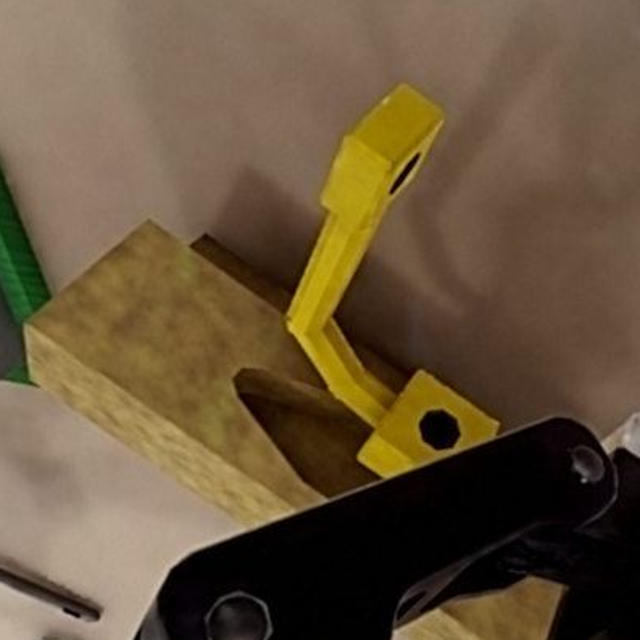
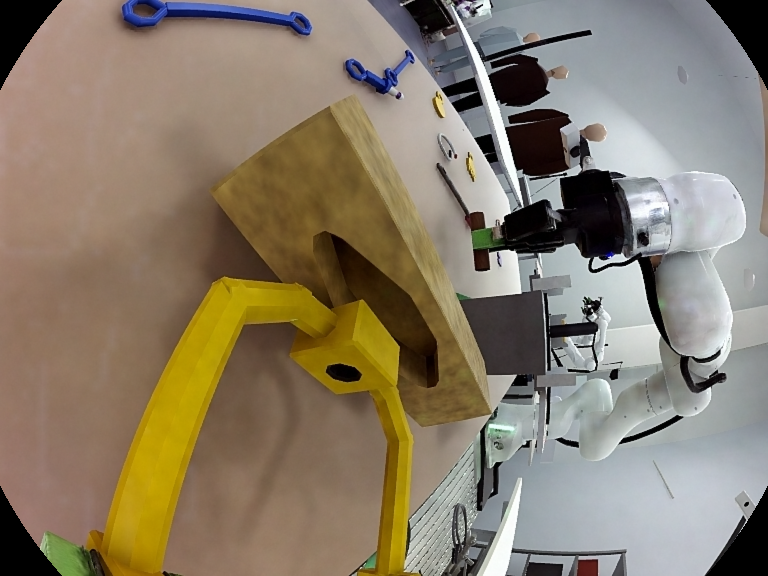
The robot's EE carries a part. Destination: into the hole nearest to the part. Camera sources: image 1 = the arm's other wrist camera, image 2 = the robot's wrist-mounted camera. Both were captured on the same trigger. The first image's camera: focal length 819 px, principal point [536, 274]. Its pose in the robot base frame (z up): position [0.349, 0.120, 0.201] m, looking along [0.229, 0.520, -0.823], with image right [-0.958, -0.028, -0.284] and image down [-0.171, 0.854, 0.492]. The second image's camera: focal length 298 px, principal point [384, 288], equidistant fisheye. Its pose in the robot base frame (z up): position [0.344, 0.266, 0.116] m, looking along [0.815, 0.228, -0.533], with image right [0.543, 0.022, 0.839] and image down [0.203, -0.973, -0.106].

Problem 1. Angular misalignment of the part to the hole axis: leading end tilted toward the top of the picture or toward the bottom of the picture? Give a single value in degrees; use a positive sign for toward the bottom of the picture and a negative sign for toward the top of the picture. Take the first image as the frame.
+3

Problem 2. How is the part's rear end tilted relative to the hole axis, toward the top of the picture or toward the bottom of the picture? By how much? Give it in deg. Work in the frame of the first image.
3° up

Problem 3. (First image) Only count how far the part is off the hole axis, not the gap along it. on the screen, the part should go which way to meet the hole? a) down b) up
a

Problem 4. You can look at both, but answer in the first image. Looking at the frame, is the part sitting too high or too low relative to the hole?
Too high

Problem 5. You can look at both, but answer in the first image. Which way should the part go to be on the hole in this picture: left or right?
left

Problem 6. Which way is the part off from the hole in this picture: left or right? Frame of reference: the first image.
right
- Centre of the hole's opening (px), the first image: [371, 468]
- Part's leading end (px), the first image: [419, 452]
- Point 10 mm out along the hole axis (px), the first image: [382, 456]
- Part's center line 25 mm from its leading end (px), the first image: [452, 415]
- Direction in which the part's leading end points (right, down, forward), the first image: [-0.43, 0.51, 0.74]
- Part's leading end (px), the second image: [351, 331]
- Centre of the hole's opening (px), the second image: [389, 330]
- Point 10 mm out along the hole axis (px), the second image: [387, 354]
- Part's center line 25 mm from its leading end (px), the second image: [338, 400]
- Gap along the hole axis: 0.003 m
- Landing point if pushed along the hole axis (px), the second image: [353, 324]
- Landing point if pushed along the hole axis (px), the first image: [415, 455]

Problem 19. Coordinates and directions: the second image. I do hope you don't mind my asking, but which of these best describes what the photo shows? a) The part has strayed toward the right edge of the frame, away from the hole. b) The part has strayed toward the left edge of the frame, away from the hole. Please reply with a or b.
b

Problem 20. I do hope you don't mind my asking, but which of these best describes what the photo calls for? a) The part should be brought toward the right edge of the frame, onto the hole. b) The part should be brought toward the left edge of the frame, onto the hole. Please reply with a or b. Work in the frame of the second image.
a
